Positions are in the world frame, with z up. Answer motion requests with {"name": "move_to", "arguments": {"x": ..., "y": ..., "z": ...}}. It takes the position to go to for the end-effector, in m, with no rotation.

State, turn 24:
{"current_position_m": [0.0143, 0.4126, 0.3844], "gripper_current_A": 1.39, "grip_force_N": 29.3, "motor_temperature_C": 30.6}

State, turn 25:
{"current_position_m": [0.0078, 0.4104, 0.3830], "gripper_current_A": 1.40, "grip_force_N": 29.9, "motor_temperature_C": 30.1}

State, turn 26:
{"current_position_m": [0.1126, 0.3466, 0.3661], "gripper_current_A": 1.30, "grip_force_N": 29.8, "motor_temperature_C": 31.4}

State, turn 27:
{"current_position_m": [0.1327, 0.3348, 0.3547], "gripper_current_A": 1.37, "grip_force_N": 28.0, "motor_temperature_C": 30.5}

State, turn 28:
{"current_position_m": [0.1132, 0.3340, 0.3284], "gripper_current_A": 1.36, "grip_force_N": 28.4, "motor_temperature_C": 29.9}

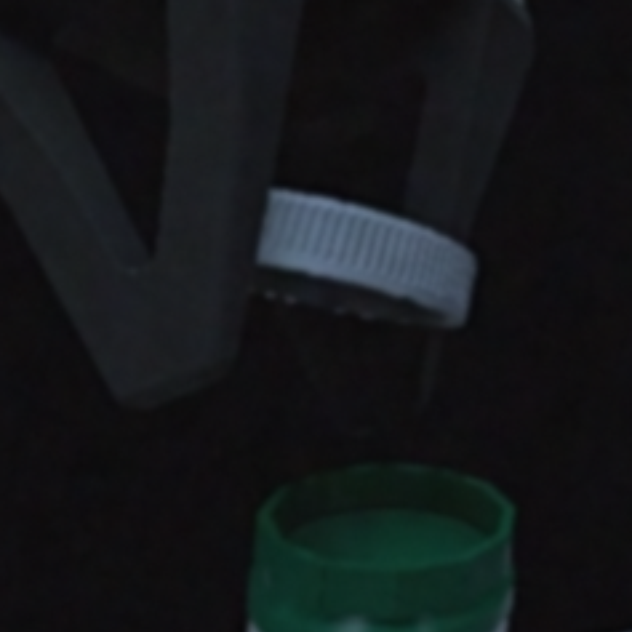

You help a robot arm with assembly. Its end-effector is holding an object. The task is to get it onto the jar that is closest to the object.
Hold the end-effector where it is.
{"name": "move_to", "arguments": {"x": 0.1132, "y": 0.3340, "z": 0.3284}}
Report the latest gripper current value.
1.36 A
